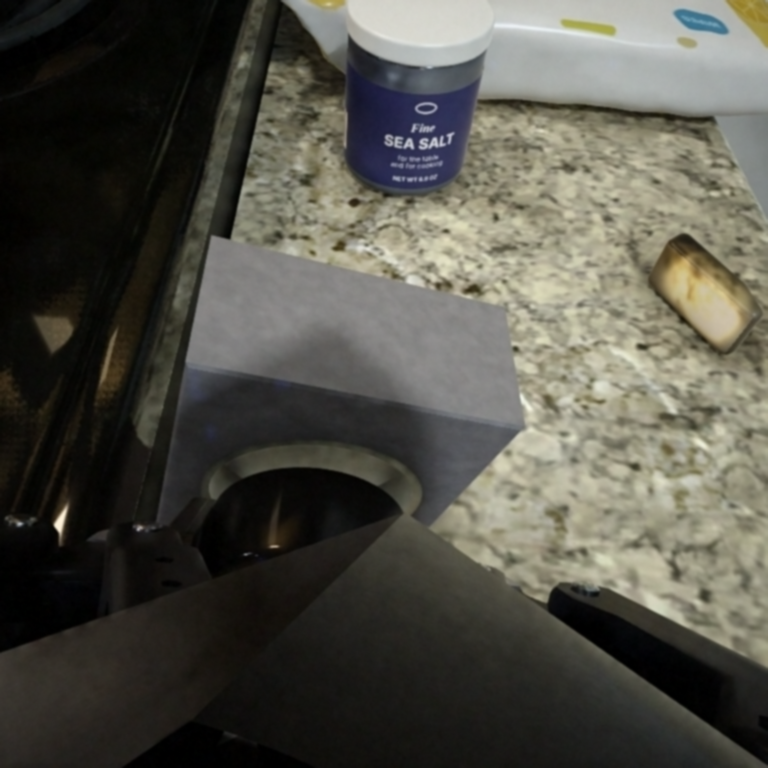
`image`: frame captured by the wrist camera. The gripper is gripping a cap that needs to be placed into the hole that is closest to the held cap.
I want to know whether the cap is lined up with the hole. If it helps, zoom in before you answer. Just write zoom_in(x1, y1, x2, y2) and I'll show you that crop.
zoom_in(160, 400, 520, 760)
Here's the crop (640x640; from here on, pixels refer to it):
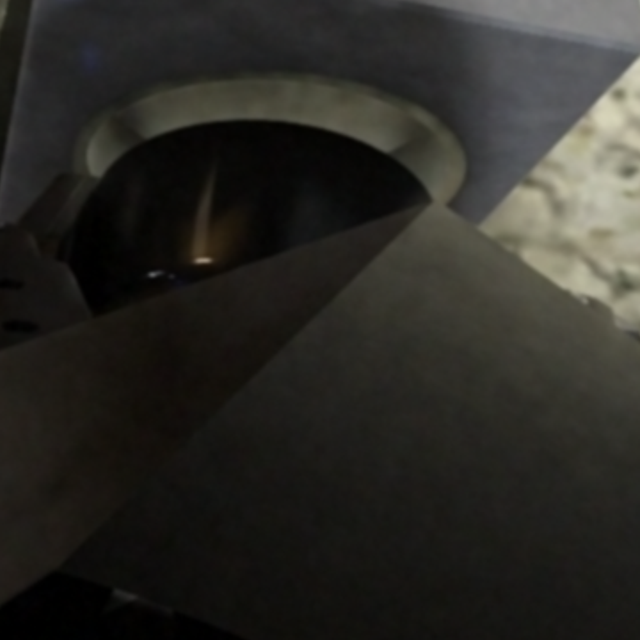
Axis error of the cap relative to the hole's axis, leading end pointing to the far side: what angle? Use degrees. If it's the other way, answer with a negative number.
9
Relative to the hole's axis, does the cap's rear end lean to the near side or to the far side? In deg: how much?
9 degrees to the near side
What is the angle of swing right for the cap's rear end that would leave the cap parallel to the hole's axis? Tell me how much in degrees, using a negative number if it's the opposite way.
3
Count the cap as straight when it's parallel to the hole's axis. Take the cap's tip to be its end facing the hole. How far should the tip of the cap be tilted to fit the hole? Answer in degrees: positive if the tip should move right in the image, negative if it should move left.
-3°
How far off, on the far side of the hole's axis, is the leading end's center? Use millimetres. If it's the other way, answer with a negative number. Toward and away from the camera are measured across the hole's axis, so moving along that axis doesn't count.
-3.0
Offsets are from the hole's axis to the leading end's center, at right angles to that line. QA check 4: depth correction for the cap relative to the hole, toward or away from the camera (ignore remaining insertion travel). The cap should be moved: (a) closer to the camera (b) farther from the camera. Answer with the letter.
b
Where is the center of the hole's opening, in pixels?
(270, 171)
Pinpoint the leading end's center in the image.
(267, 223)
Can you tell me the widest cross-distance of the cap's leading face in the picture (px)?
346
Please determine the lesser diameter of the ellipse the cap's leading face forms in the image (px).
191
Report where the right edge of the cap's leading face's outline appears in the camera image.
(438, 235)
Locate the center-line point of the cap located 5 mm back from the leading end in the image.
(264, 256)
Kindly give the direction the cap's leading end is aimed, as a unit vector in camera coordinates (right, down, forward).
[0.01, -0.70, 0.71]
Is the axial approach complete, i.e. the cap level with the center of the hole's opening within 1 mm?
no
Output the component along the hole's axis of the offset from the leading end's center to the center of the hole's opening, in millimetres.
9.2
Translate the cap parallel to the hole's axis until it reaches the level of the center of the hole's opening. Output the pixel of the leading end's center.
(270, 161)
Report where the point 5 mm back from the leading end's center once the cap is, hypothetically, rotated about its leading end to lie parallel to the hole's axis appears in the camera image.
(265, 258)
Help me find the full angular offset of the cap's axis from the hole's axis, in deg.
9
